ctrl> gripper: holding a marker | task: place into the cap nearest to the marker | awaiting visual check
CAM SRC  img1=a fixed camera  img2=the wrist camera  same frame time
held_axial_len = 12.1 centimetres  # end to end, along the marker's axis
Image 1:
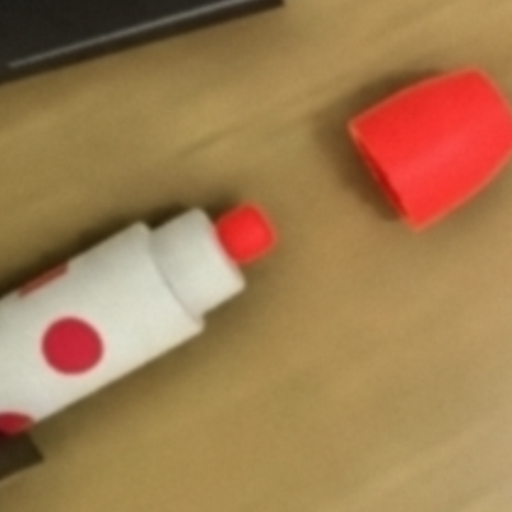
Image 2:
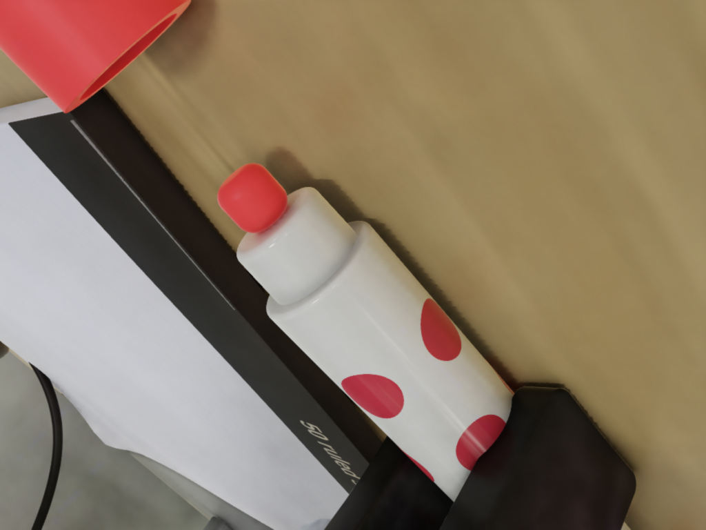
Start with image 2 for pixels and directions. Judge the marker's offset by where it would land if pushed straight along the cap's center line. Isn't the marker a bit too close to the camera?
No
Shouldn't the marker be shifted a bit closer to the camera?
Yes
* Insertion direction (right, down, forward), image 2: [-0.63, -0.70, -0.35]
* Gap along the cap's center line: 16 mm
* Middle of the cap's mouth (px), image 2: (128, 57)
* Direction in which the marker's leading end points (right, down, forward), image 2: [-0.62, -0.70, -0.35]
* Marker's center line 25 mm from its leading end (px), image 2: (365, 320)
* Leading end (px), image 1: (266, 220)
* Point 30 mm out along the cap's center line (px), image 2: (316, 260)
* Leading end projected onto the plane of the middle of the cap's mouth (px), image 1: (369, 159)
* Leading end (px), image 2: (232, 176)
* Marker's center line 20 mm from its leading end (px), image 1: (141, 292)
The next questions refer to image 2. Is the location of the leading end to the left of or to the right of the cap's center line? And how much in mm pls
Left, 1 mm
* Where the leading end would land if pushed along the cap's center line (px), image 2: (126, 62)
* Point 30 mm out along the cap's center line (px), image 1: (192, 289)
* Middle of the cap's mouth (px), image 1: (381, 177)
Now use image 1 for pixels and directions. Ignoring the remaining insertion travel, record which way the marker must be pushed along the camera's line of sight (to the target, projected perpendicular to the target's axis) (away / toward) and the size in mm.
Toward, 1 mm
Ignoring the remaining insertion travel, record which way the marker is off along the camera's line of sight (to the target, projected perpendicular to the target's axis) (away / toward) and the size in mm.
Away, 1 mm
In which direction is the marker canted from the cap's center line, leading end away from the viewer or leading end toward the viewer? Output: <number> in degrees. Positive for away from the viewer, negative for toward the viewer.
0
